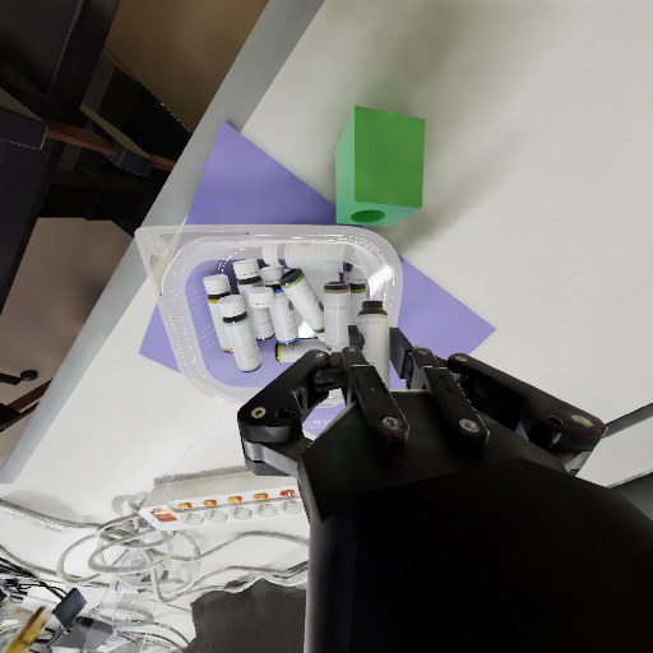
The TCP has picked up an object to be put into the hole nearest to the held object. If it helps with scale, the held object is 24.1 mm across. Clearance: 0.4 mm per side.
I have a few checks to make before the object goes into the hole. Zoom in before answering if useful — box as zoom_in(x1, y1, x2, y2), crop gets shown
zoom_in(230, 150, 450, 370)
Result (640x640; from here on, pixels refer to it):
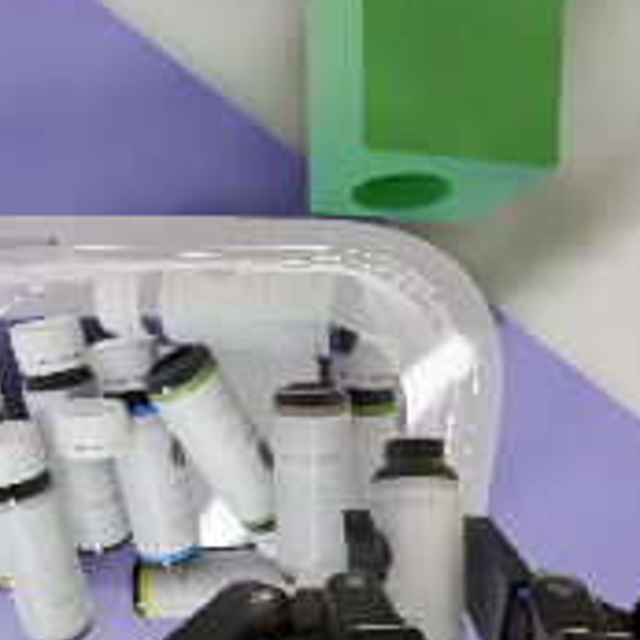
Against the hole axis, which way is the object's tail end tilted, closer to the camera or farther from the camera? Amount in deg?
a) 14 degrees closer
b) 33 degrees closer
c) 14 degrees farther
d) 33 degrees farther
a
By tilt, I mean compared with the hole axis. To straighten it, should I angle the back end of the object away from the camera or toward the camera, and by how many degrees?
Away from the camera, 14 degrees
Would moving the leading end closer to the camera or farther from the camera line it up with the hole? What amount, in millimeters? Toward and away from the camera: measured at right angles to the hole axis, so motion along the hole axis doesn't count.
Unclear from this view: probably between 8 mm closer and 3 mm farther. A closer look or another angle would help.
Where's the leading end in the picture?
(413, 444)
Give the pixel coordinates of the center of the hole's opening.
(400, 192)
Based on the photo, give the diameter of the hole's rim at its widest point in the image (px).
103
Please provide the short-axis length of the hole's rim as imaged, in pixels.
36
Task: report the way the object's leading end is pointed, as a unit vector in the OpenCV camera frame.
[0.01, -0.99, 0.13]
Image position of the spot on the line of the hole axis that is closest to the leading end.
(398, 444)
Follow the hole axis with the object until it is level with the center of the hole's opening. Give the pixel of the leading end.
(416, 196)
